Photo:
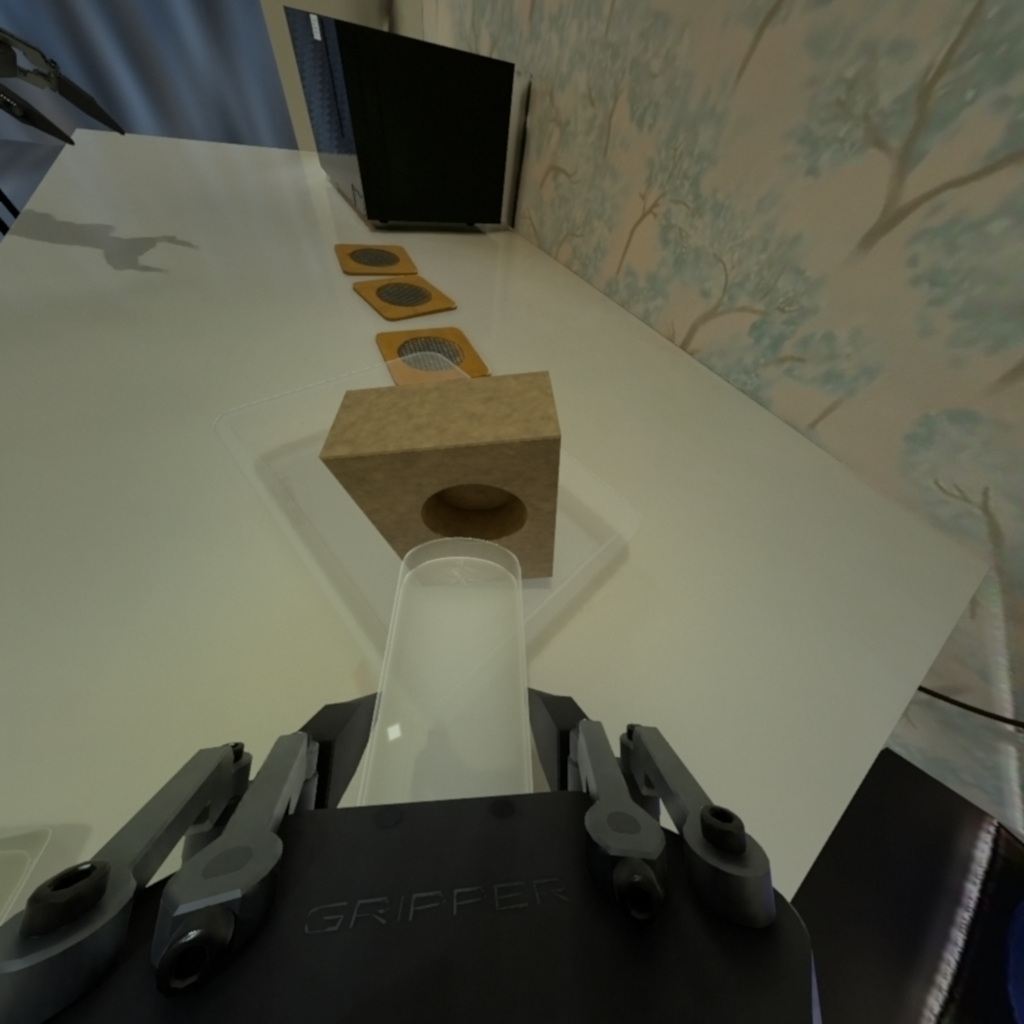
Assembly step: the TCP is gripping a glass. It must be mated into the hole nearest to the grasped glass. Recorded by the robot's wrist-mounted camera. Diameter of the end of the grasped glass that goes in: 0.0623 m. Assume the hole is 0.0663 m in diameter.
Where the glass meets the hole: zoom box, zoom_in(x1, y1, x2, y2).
zoom_in(200, 340, 800, 940)
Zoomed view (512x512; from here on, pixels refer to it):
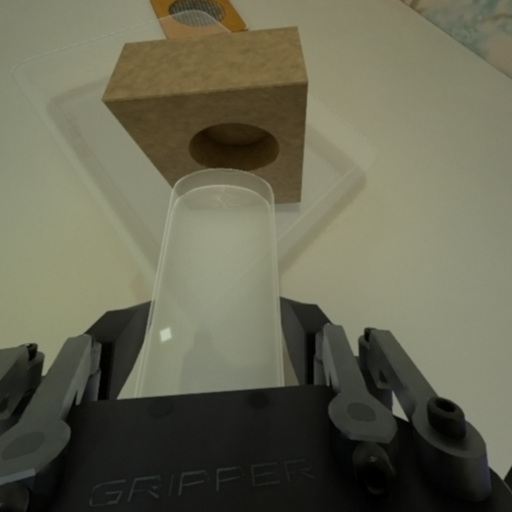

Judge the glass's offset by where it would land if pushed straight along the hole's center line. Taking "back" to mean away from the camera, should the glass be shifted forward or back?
back

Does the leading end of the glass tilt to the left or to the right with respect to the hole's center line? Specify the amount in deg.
Right, 1 degree

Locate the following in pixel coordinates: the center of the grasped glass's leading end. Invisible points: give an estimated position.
(224, 191)

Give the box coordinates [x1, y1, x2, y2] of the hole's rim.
[188, 122, 279, 173]

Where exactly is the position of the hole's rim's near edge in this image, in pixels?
(236, 122)

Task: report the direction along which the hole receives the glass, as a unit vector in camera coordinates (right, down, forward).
[-0.05, -0.82, 0.57]

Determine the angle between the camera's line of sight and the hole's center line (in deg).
56 degrees

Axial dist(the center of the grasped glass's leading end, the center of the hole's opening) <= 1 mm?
No

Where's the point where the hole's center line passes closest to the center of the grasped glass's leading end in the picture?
(233, 197)

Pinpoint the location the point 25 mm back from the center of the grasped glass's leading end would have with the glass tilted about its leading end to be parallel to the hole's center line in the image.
(222, 230)

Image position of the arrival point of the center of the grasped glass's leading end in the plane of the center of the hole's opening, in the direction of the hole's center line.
(226, 144)
